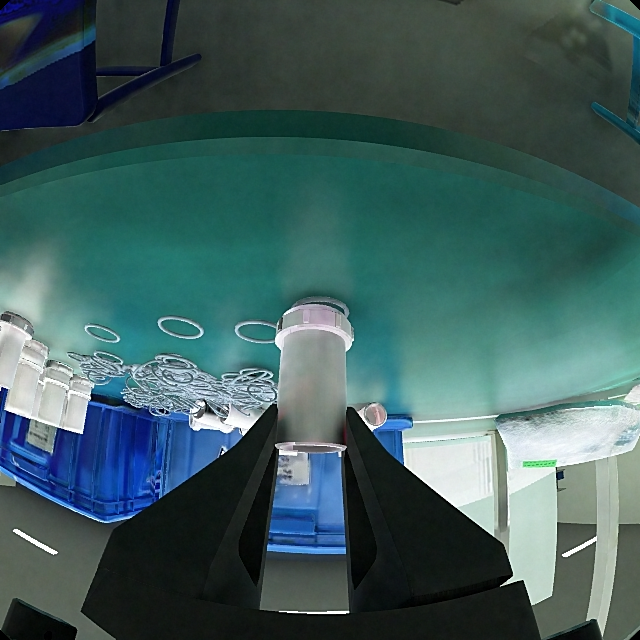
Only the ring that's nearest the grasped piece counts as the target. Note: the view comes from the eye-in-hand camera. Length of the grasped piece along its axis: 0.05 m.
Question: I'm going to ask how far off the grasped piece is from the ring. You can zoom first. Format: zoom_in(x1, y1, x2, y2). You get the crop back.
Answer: zoom_in(180, 270, 400, 490)
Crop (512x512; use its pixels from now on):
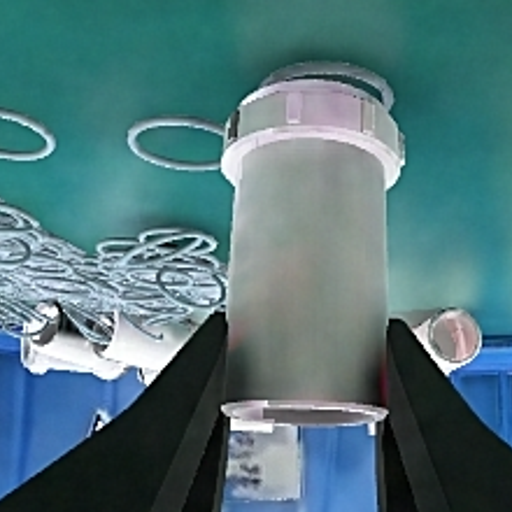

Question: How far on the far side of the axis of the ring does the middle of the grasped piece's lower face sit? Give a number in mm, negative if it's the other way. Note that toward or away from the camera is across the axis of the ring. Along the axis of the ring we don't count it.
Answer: 0

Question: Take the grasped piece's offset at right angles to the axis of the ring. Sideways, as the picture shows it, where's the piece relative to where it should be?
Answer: Too far left

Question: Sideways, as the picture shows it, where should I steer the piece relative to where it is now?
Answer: Further right

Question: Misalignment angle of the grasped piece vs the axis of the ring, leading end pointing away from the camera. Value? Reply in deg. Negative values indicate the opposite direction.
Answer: +4

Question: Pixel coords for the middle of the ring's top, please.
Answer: (324, 104)

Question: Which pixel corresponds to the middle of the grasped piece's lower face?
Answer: (312, 120)

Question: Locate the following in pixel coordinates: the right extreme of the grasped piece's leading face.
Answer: (389, 121)

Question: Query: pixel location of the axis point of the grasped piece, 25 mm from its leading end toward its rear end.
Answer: (308, 256)

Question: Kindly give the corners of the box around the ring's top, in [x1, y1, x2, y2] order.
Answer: [255, 68, 393, 134]

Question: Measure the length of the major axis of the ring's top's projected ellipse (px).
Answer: 138

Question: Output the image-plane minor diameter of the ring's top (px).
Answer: 65

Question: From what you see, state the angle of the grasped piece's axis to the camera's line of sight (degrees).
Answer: 59

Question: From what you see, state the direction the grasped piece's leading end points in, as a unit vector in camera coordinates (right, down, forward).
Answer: [0.02, -0.85, 0.52]

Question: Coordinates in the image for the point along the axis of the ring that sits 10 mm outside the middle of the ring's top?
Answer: (323, 156)

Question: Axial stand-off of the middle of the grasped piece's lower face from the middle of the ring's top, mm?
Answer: 3 mm

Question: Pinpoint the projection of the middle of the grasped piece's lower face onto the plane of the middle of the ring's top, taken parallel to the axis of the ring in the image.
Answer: (312, 103)
